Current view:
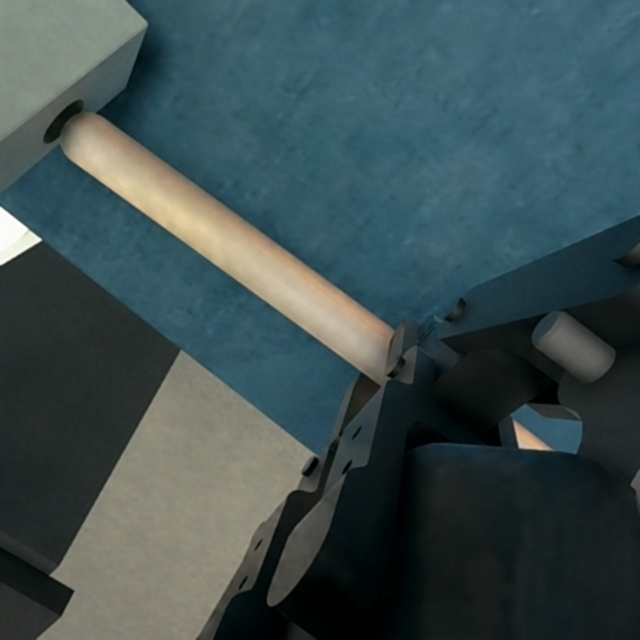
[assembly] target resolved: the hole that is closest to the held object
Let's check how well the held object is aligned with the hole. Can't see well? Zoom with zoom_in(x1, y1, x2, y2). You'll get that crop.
zoom_in(10, 100, 230, 320)
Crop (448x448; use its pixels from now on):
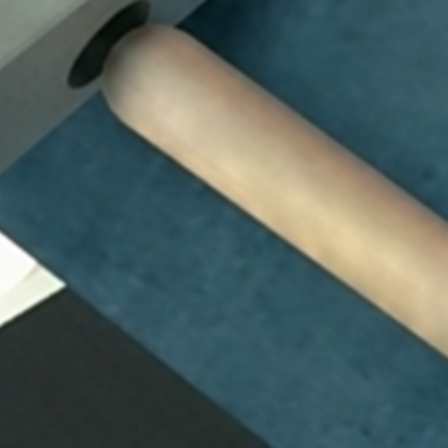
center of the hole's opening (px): [109, 44]
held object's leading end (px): [126, 57]
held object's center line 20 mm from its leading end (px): [245, 145]
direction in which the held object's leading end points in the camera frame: [-0.80, -0.60, -0.03]
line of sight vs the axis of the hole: 75 degrees
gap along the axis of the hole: 1.4 mm
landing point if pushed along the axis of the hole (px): [117, 49]
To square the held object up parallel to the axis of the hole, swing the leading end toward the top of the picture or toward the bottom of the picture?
up
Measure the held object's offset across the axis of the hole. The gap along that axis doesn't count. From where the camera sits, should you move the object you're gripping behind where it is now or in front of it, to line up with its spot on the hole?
In front
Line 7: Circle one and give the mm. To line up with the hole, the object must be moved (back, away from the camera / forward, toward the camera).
Forward, toward the camera, 4.5 mm
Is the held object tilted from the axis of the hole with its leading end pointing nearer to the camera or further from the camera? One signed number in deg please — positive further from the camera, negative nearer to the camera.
14
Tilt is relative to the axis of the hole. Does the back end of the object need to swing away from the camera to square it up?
Yes
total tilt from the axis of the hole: 15 degrees
